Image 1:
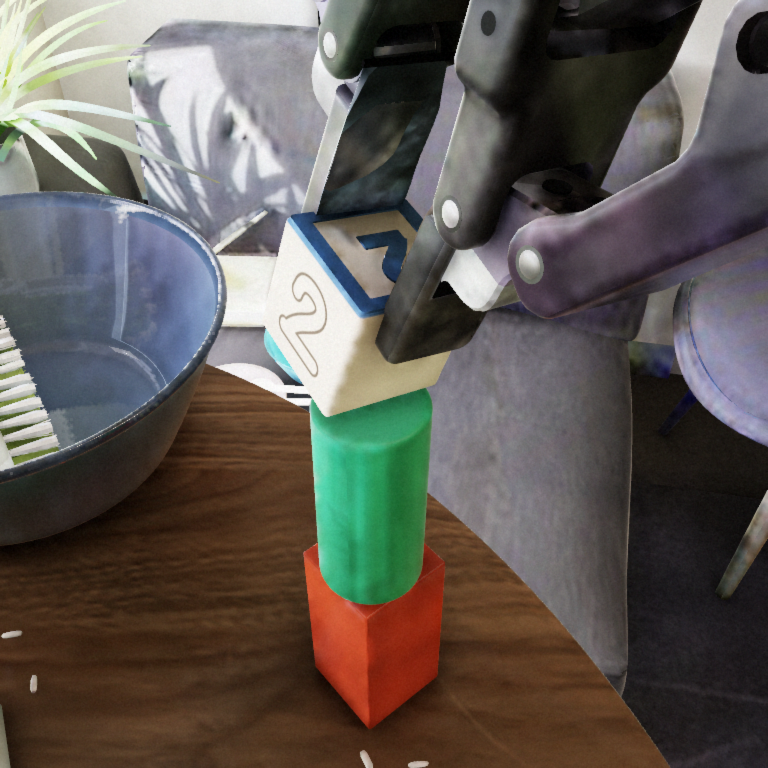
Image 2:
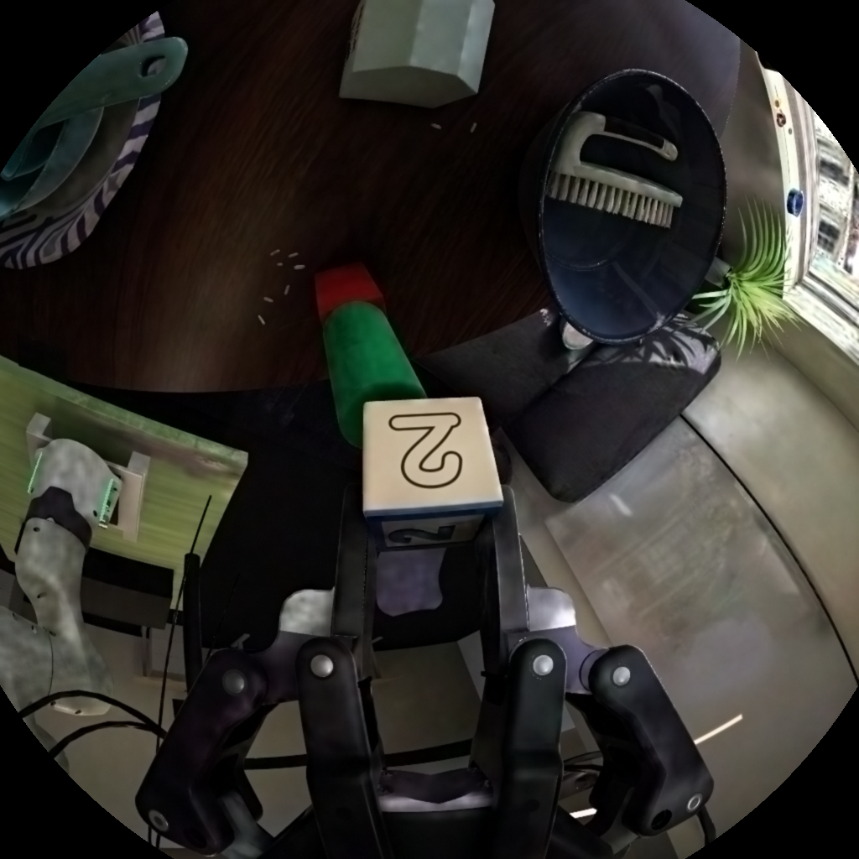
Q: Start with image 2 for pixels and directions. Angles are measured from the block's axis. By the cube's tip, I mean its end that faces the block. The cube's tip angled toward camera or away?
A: toward
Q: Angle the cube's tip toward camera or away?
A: away
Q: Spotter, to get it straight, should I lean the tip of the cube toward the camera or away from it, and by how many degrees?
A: Away from the camera, 8°
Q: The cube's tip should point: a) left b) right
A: a
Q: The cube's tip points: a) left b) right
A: b
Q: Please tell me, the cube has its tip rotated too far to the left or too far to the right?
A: Too far to the right.
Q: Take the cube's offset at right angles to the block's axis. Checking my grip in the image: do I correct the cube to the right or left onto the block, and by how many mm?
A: Left, 8.3 mm
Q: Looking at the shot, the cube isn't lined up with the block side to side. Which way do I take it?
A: Left
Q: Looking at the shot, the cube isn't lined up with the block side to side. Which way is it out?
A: Right
